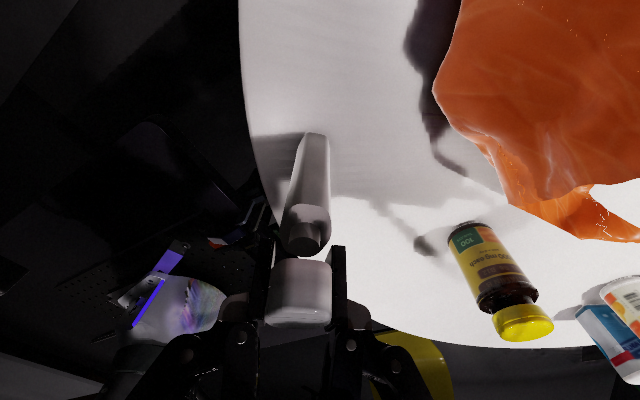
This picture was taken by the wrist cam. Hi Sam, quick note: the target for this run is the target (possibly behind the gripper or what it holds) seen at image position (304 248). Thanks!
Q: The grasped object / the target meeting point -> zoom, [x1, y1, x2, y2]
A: [230, 230, 360, 360]
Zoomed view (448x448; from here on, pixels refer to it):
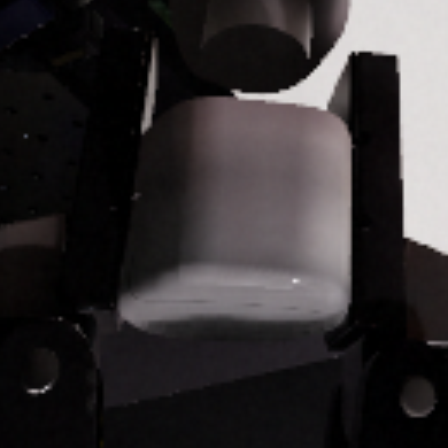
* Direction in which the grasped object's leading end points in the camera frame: [0.03, -0.81, 0.58]
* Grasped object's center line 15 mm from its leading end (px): (235, 267)
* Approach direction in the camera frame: [0.02, -0.63, 0.77]
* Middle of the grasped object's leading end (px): (243, 156)
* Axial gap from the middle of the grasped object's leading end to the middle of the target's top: 19.0 mm
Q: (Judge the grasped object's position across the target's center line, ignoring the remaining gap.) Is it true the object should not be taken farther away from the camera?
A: No
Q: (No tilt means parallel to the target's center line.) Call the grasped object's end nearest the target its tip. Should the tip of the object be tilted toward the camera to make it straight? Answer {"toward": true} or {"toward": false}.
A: {"toward": false}
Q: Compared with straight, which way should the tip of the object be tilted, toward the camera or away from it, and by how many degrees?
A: Away from the camera, 15°
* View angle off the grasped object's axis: 72 degrees
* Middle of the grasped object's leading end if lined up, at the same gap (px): (246, 164)
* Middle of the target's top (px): (255, 62)
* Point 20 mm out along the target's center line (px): (245, 170)
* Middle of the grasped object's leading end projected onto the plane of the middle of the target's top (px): (252, 54)
